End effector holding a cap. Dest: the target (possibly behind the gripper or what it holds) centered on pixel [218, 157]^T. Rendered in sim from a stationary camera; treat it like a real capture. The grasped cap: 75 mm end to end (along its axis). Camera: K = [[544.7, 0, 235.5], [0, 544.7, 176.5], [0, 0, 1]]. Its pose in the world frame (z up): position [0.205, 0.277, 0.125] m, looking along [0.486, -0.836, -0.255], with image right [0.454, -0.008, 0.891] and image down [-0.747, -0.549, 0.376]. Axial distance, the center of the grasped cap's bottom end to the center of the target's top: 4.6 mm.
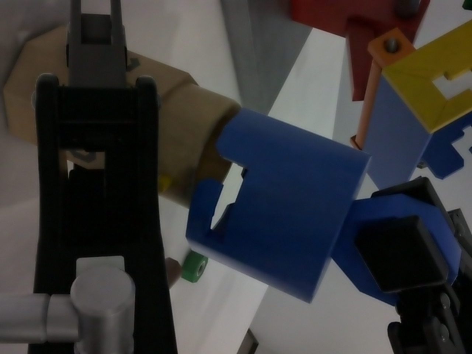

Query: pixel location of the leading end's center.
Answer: (222, 178)
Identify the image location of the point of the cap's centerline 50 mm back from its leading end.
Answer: (370, 240)
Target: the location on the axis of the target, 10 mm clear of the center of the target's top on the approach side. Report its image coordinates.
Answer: (245, 168)
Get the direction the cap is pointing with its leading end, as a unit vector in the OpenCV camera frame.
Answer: [-0.90, -0.37, 0.24]
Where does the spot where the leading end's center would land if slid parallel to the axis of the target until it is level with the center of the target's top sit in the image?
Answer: (210, 173)
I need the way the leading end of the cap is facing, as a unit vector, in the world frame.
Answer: [-0.01, 0.01, -1.00]
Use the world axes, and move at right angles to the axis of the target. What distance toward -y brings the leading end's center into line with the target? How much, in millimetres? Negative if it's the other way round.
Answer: -1.1
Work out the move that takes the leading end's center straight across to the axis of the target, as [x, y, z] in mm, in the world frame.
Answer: [6.2, 1.1, 0.0]
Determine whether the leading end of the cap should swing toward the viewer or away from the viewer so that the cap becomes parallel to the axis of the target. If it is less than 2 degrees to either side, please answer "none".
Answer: none
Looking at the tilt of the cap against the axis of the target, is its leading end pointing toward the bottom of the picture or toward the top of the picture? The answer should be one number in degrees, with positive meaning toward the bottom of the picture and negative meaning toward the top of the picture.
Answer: +0.5
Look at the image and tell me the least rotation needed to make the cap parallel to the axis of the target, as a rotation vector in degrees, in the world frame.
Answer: [0, -1, 0]
